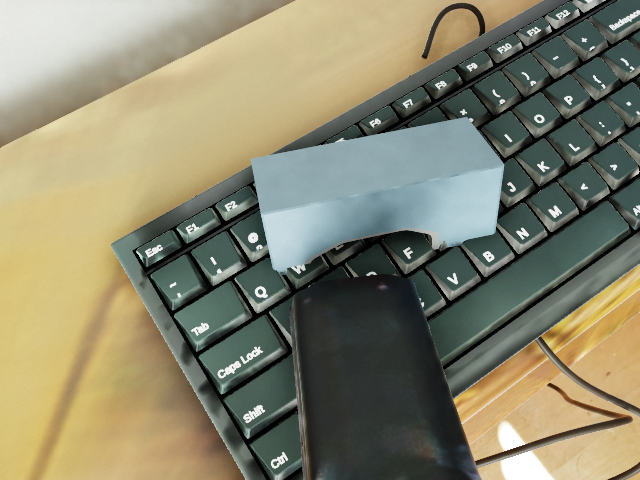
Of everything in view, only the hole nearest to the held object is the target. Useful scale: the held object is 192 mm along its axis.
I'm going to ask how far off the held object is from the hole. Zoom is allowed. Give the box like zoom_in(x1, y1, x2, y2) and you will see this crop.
zoom_in(130, 90, 520, 480)
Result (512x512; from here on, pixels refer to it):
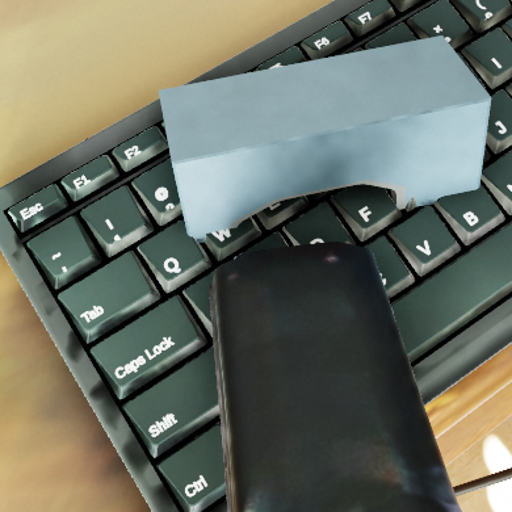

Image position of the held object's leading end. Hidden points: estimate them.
[288, 258]

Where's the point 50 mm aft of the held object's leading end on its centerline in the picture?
[312, 388]

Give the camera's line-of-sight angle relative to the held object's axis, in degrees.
41.6°

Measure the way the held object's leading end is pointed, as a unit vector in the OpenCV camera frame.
[-0.08, -0.59, 0.80]

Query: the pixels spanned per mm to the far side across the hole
2.2

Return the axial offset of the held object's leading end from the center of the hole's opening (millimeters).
16 mm

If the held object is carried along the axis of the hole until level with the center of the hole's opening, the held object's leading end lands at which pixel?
[277, 224]

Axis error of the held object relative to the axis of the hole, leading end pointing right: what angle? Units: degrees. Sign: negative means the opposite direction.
+4.9

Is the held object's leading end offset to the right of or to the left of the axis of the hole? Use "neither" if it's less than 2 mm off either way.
left

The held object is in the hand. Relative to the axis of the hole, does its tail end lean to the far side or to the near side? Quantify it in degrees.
near side, 6.0°

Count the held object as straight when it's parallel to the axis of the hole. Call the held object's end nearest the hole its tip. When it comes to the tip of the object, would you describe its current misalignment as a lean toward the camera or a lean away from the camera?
Away
